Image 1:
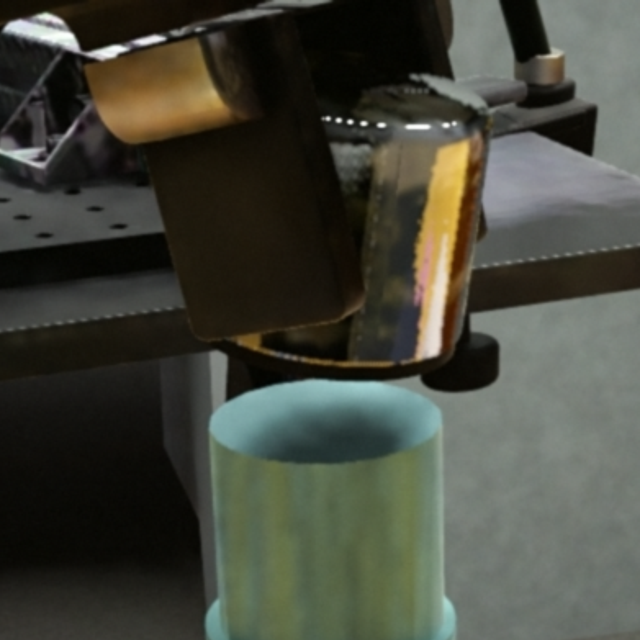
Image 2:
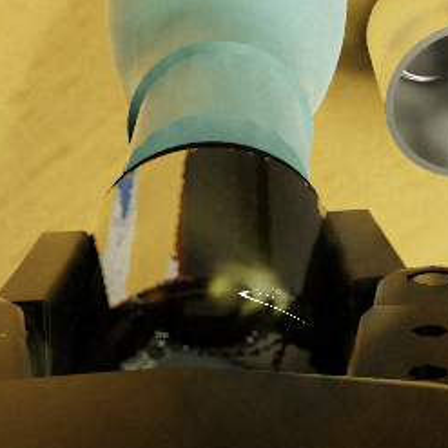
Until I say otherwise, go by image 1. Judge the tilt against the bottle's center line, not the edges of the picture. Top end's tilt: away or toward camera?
toward
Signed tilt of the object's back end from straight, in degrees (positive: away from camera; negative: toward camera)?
-3°
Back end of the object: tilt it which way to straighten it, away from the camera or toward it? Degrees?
Away from the camera, 3°
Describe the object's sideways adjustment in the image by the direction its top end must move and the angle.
Left, 7°
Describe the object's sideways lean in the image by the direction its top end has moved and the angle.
Right, 7°
